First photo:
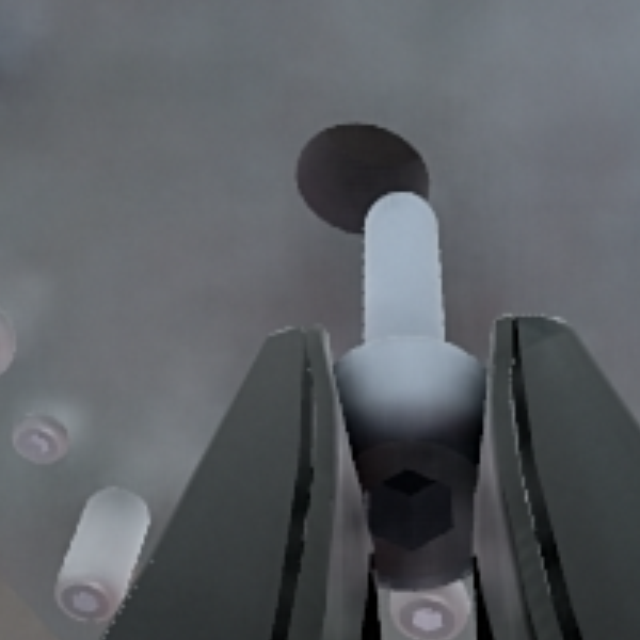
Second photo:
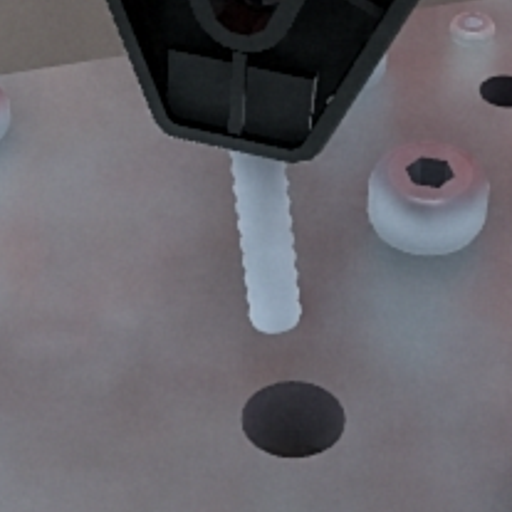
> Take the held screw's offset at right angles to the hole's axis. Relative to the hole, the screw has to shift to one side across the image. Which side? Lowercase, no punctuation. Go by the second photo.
right
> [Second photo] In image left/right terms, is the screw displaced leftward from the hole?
Yes
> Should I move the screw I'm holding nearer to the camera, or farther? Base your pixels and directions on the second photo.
I should move it nearer.
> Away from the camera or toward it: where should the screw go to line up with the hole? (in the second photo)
Toward it
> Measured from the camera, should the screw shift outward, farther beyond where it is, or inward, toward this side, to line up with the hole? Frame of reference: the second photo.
Inward
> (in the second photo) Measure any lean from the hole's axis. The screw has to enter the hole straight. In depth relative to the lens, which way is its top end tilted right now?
Away from the lens
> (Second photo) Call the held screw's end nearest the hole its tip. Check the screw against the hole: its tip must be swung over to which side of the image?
Left
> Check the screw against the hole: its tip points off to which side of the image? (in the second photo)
Right
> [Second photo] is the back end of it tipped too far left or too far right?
left
